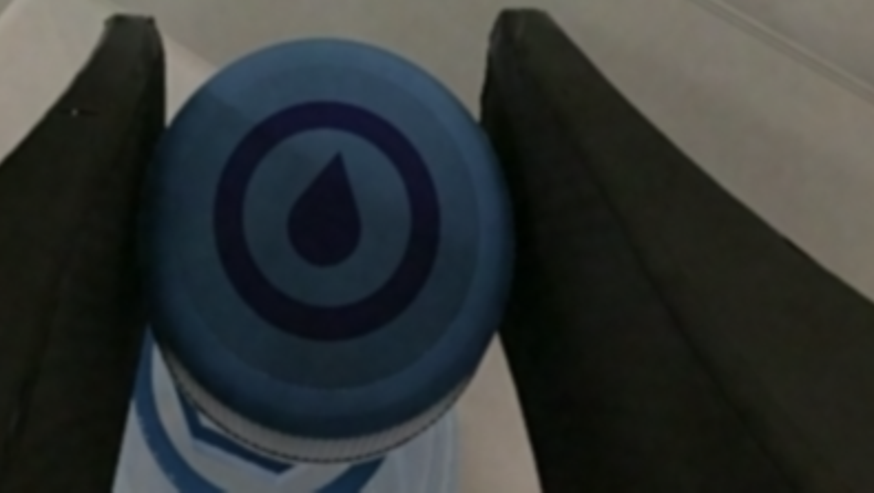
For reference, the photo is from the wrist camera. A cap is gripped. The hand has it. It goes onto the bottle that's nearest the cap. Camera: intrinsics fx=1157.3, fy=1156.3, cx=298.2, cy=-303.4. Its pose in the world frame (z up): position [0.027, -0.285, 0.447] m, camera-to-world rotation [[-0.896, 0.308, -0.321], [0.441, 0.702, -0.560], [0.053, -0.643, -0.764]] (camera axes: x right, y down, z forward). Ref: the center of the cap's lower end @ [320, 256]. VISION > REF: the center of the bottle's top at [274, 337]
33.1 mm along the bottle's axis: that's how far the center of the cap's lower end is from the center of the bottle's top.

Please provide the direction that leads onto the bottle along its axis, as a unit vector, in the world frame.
[0.00, 0.00, -1.00]
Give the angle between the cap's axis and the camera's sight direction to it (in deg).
14
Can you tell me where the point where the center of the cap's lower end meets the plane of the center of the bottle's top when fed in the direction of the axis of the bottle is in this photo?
[300, 338]
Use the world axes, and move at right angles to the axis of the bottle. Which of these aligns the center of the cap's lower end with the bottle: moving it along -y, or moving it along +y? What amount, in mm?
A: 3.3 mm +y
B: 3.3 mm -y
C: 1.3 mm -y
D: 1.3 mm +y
C
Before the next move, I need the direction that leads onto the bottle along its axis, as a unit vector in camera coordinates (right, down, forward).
[-0.05, 0.64, 0.76]
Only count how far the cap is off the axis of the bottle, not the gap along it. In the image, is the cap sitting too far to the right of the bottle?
Yes
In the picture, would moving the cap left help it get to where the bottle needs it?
Yes
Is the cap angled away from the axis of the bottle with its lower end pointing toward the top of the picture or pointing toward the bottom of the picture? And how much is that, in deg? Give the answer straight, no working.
1 degree up
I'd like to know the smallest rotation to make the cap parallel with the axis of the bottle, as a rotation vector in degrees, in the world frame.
[0, -2, 0]
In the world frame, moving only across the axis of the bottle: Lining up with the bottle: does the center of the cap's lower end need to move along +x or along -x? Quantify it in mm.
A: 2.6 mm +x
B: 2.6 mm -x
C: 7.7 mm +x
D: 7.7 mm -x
A
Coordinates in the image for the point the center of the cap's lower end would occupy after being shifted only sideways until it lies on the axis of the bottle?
[288, 255]
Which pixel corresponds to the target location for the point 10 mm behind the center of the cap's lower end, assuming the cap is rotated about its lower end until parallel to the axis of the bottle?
[328, 223]
